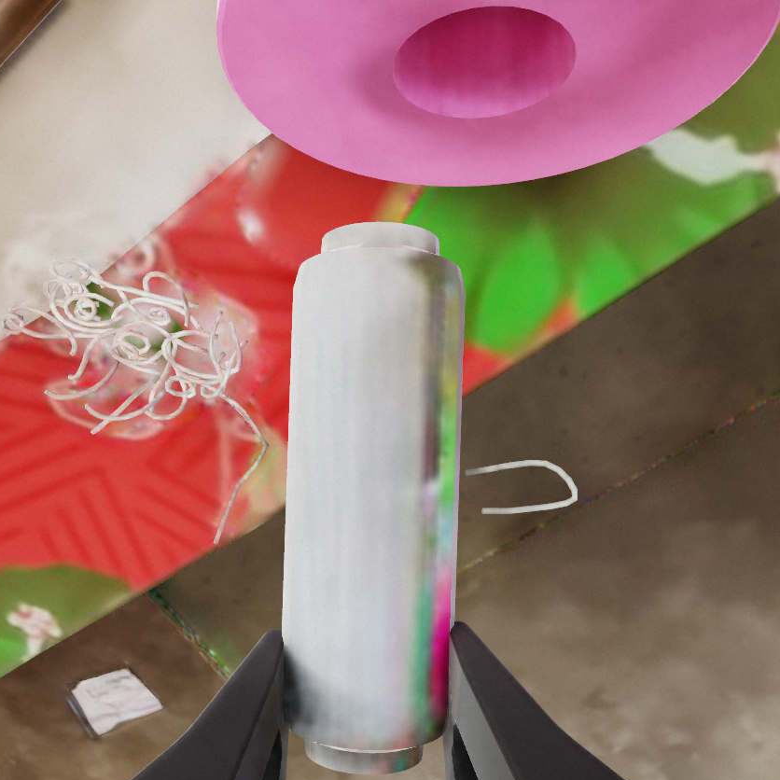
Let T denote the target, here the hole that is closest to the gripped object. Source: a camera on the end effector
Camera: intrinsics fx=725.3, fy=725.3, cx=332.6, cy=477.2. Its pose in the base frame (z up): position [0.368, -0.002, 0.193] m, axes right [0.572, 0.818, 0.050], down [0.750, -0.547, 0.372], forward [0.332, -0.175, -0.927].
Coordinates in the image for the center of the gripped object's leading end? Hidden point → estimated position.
[380, 242]
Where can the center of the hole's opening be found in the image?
[482, 69]
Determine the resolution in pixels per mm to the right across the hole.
6.6
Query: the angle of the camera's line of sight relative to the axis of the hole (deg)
58°
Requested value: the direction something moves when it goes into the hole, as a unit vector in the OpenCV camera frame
[0.03, -1.00, 0.05]
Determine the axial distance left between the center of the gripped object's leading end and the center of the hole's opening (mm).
28.2 mm
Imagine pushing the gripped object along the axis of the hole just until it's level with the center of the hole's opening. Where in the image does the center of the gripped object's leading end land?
[385, 62]
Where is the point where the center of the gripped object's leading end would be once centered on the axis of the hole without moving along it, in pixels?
[478, 248]
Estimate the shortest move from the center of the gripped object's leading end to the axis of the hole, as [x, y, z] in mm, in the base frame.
[9.3, 11.8, 0.0]
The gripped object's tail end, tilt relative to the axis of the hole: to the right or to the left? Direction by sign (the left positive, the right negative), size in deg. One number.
0
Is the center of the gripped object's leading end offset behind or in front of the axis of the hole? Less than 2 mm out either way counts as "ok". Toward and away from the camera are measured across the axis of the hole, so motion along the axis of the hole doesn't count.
in front
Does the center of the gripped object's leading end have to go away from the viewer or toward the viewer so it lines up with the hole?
away
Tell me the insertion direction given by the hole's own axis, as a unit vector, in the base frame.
[-0.71, 0.56, -0.42]
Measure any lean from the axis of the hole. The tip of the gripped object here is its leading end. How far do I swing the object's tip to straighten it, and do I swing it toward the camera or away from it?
3°, away from the camera
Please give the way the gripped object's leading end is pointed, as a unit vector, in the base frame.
[-0.73, 0.57, -0.37]
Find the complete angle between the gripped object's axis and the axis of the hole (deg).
3°
